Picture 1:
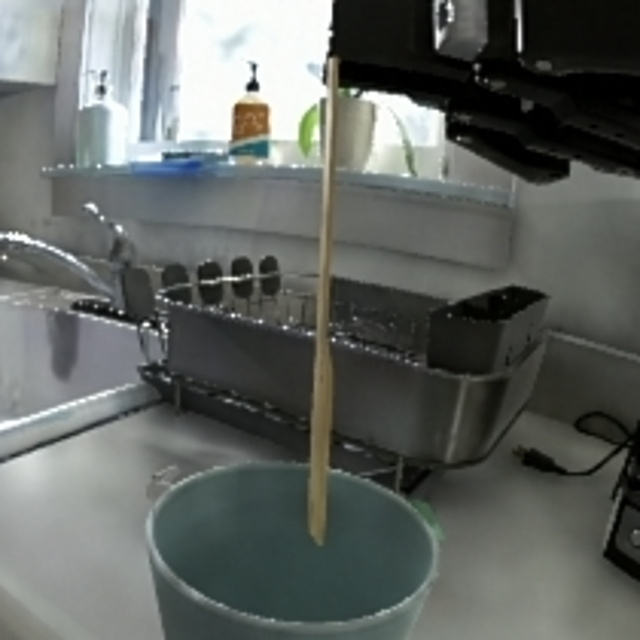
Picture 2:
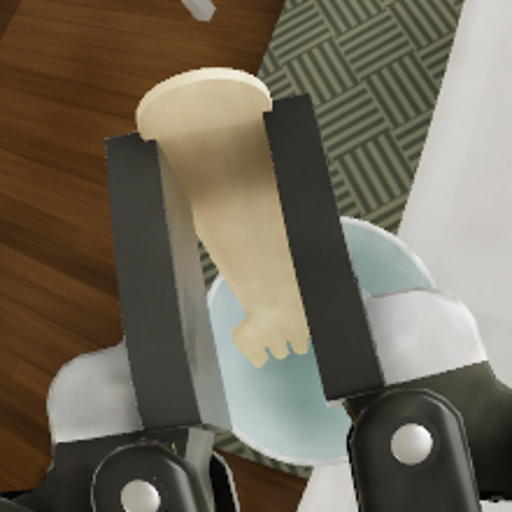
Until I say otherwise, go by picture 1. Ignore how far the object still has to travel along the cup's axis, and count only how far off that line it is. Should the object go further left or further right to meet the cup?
left
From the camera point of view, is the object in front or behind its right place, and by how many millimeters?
In front, 7.3 mm
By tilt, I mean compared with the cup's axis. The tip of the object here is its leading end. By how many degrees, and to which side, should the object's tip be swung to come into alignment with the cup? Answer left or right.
4 degrees, left
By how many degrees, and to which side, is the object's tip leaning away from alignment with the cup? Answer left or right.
4 degrees, right
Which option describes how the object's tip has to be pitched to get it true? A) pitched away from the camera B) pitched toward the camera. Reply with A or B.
A
